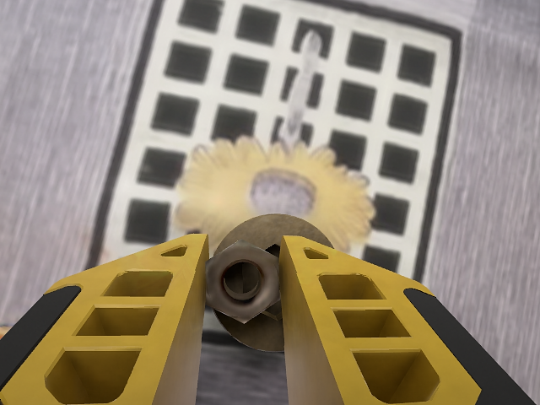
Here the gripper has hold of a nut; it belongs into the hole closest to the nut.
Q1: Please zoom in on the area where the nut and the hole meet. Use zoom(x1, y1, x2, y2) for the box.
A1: zoom(130, 135, 400, 405)
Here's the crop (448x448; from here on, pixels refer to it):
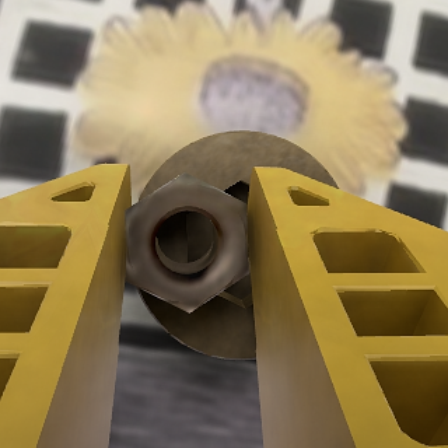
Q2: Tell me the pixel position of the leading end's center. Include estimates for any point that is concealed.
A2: (185, 234)
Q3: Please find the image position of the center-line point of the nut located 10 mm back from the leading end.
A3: (186, 240)
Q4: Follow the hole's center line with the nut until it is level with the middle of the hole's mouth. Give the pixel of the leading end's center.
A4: (185, 233)
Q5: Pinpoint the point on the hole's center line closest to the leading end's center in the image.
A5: (244, 245)
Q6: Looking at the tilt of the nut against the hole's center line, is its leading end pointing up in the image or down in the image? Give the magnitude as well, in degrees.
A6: 0°
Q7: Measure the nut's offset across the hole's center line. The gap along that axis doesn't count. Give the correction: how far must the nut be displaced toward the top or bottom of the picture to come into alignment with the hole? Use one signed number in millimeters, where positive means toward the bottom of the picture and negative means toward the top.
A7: +1.8 mm
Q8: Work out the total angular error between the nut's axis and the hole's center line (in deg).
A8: 0
